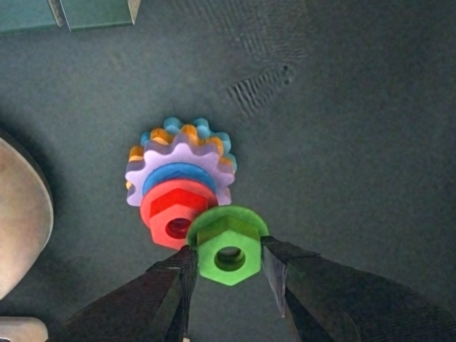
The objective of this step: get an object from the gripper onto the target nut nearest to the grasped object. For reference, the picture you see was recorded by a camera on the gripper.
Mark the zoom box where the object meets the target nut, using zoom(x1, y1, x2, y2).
zoom(130, 110, 360, 340)
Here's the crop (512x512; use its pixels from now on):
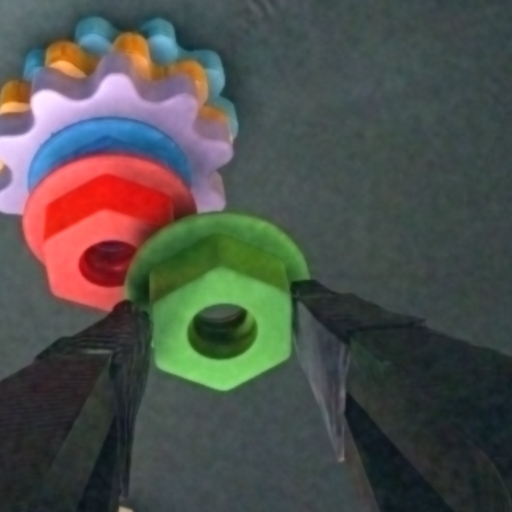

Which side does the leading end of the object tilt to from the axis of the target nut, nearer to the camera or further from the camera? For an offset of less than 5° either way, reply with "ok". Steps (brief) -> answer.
If it were straight, the object would be seen about 48° from end-on
It's seen about 37° from end-on
Its tail end leans 48 - 37 = 11° nearer to the camera, so its leading end points further from the camera
Final answer: further

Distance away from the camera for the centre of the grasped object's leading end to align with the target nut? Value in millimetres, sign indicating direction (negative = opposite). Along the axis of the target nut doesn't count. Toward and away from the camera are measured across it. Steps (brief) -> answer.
Leading end at (216, 287), target nut at (111, 265)
Gap along the axis ≈ 4.7 mm
Pushed straight on, it lands at (214, 269)
Its miss has a component of 12.1 px further from the camera
Scale that way ≈ 3.69 px/mm
Offset = 12.1 / 3.69 = 3.3 mm
Final answer: -3.3
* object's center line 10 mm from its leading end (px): (221, 321)
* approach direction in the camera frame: [-0.10, -0.60, 0.79]
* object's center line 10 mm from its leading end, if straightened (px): (222, 329)
